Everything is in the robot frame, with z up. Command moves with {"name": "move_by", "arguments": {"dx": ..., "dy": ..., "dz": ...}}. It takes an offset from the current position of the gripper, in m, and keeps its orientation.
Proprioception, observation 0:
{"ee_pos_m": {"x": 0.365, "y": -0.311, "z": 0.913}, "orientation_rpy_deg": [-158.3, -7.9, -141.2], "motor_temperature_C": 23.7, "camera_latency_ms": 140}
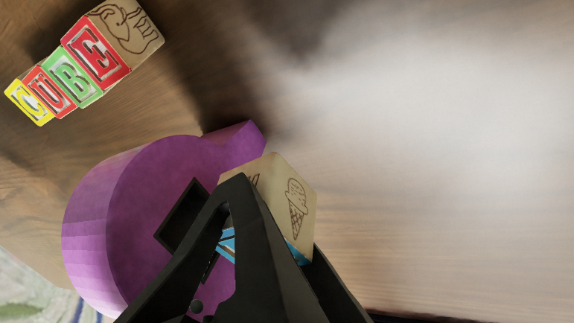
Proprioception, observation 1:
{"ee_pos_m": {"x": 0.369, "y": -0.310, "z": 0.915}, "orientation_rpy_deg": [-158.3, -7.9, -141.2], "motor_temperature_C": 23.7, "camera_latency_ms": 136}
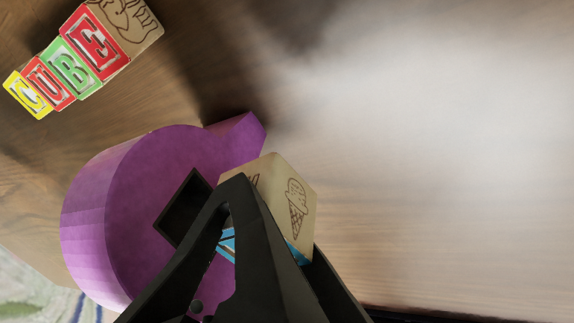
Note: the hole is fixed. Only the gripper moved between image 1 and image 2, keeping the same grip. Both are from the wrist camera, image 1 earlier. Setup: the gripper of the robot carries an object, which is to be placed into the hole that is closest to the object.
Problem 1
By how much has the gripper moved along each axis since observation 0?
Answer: {"x": 0.004, "y": 0.001, "z": 0.002}

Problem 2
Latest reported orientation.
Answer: [-158.3, -7.9, -141.2]

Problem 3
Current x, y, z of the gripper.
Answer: {"x": 0.369, "y": -0.310, "z": 0.915}

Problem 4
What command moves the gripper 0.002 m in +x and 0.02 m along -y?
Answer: {"name": "move_by", "arguments": {"dx": 0.002, "dy": -0.020, "dz": 0.000}}
